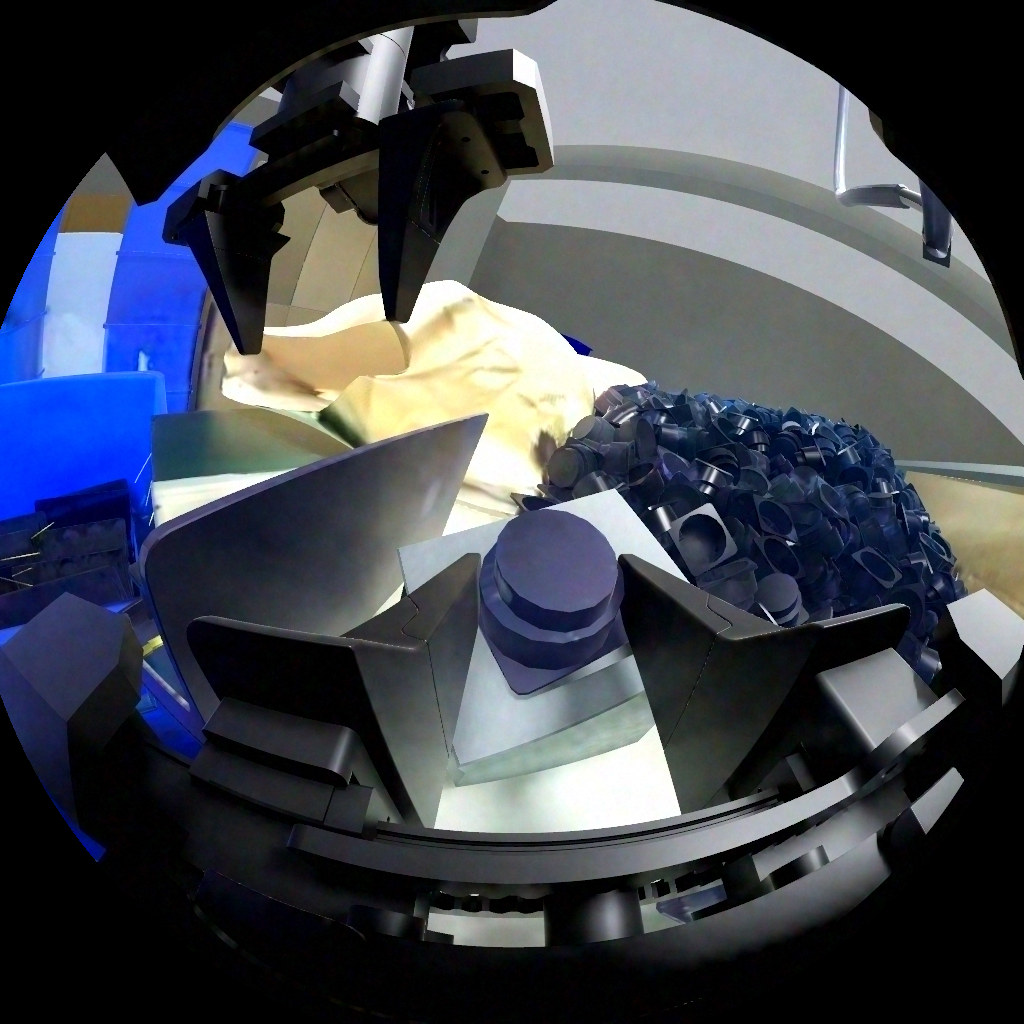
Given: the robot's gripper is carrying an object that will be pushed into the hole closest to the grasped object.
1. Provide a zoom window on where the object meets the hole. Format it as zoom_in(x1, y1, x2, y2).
zoom_in(350, 400, 740, 790)
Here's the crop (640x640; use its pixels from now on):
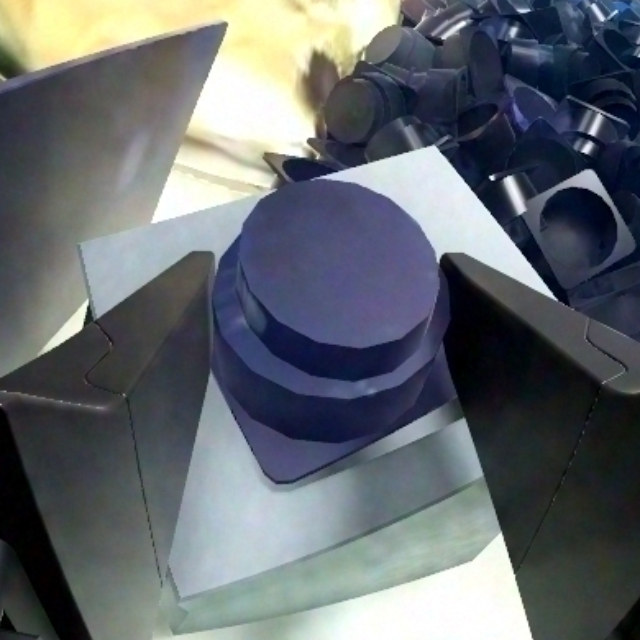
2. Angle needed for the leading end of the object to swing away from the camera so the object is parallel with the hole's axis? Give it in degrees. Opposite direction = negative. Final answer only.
1
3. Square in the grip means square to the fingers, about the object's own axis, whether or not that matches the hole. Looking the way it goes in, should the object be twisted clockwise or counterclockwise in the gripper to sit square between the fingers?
It should be twisted clockwise in the gripper.
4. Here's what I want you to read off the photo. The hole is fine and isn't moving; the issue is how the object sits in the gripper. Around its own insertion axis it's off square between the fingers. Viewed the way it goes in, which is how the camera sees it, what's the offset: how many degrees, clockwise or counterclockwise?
27 degrees counterclockwise
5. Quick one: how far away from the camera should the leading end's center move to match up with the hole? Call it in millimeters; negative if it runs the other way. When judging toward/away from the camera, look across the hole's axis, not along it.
2.1
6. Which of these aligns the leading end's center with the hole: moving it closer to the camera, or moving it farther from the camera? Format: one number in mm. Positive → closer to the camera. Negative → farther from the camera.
-2.1
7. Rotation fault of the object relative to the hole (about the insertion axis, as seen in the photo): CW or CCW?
CCW
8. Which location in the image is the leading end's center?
[323, 348]
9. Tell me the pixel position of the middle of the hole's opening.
[338, 343]
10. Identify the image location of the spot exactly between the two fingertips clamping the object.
[321, 280]
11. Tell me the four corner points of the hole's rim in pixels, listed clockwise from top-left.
[183, 285], [388, 222], [503, 398], [267, 499]
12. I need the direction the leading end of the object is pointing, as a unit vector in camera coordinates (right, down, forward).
[-0.01, 0.71, 0.70]
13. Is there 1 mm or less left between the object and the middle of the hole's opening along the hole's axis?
yes
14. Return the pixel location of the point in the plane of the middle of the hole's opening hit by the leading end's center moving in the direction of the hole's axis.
[322, 350]
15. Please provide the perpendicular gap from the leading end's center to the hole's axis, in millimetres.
3.5 mm
